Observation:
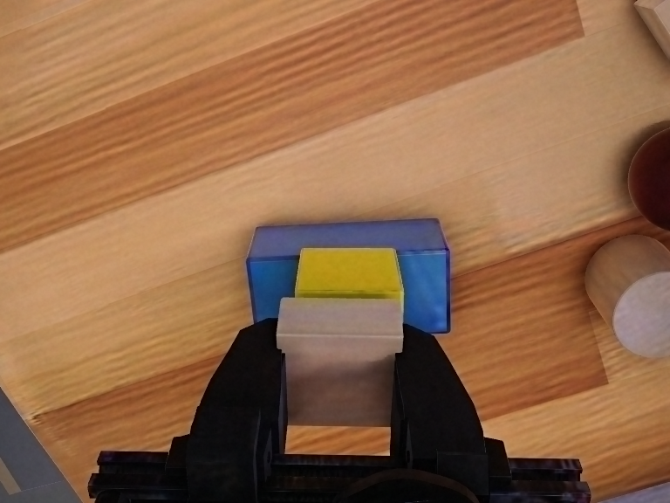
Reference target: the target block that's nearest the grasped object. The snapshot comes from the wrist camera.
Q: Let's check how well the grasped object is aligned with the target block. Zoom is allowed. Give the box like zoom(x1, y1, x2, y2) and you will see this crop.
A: zoom(230, 210, 470, 450)
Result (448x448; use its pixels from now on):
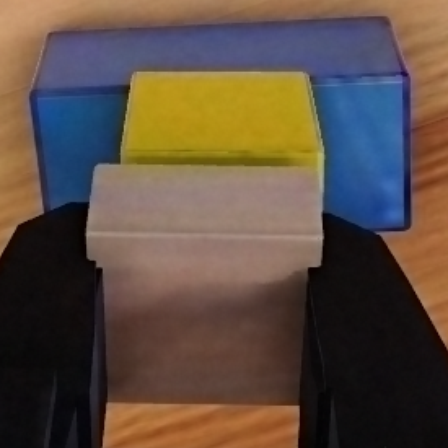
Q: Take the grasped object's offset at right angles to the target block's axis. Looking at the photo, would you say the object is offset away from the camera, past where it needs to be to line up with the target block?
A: No
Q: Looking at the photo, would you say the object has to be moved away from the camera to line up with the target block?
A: Yes
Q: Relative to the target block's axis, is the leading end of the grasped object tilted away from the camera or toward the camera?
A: Toward
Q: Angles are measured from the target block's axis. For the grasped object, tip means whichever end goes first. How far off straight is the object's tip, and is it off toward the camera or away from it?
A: 11°, toward the camera
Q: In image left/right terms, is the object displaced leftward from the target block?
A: Yes
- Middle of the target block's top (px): x=222, y=245
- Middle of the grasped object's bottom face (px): x=204, y=249
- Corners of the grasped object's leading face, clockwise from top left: x=94, y=161, x=318, y=165, x=306, y=331, x=101, y=327
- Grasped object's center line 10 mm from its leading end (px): x=204, y=299
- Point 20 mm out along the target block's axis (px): x=222, y=322
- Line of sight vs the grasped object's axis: 41 degrees
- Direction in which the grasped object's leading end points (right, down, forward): [0.02, -0.56, 0.83]
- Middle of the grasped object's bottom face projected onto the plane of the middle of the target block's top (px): x=205, y=232
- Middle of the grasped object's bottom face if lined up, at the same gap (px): x=222, y=263
